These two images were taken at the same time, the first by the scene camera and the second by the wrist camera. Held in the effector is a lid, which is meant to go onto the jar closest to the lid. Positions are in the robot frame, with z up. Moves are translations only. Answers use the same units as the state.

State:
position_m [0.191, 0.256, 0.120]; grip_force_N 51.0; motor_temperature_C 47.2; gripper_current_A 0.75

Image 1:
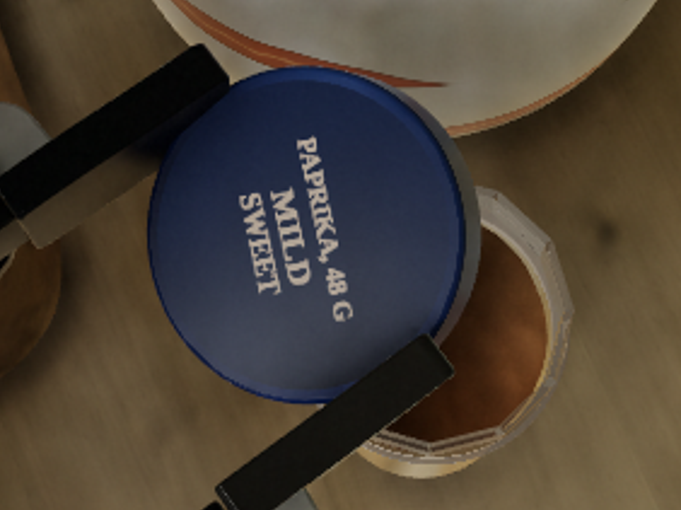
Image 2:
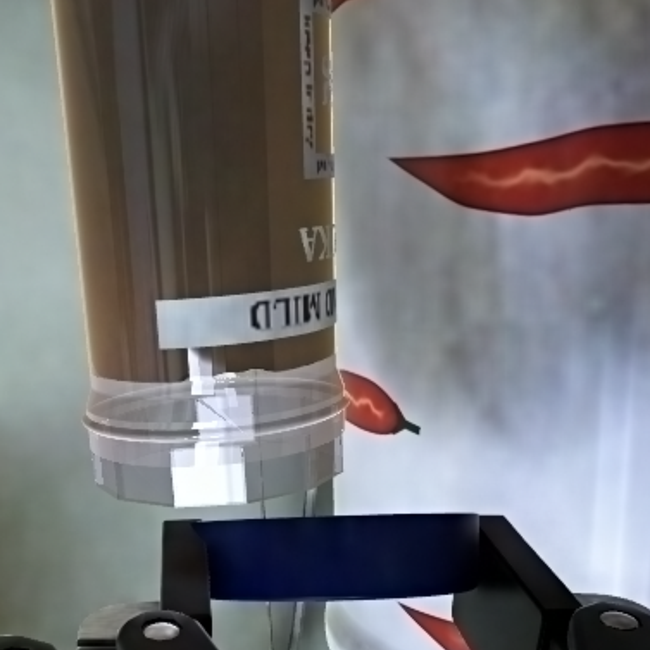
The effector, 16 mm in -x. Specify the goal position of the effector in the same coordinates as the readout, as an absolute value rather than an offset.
[0.175, 0.256, 0.120]
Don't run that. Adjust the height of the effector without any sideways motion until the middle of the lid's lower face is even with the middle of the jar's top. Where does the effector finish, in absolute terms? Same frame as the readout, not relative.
[0.191, 0.256, 0.111]
